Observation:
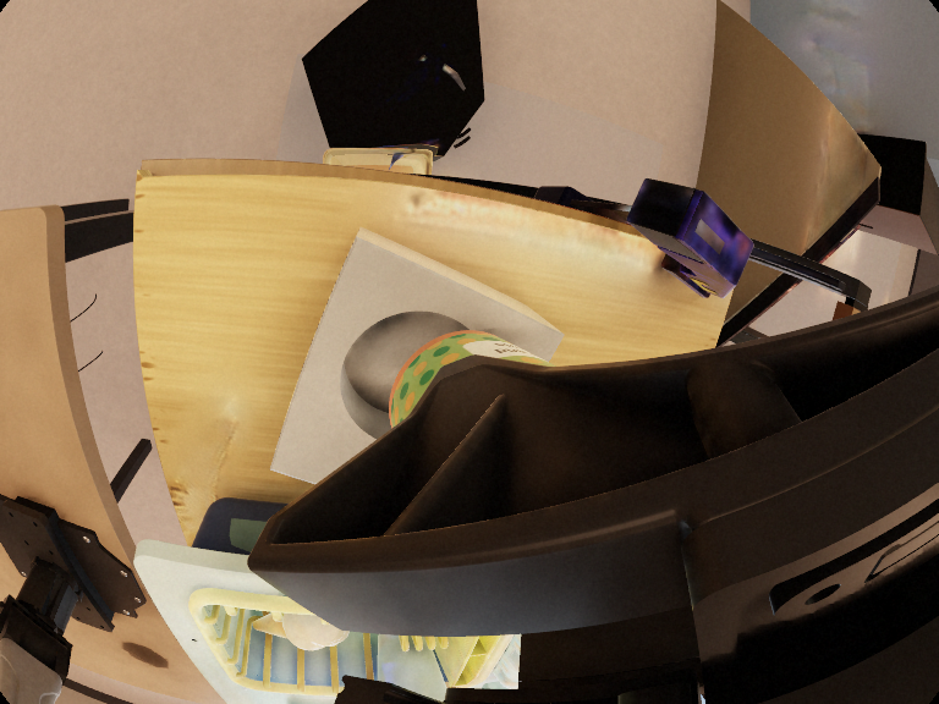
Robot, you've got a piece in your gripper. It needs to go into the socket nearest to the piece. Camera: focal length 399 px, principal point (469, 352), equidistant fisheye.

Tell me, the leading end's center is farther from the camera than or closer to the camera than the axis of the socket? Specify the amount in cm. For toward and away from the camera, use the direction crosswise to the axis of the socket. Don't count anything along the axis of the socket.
0.88 cm farther
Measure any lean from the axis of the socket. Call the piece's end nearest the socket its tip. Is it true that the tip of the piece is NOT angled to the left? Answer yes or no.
no
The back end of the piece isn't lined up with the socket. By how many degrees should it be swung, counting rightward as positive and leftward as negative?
-9°
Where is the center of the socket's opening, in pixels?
(416, 384)
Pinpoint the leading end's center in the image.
(463, 403)
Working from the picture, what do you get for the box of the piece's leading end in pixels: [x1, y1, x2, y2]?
[389, 330, 529, 468]
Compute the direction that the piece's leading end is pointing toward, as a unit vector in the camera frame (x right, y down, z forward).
[-0.35, -0.26, 0.90]
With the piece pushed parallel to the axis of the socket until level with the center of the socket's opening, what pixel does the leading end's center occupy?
(457, 390)
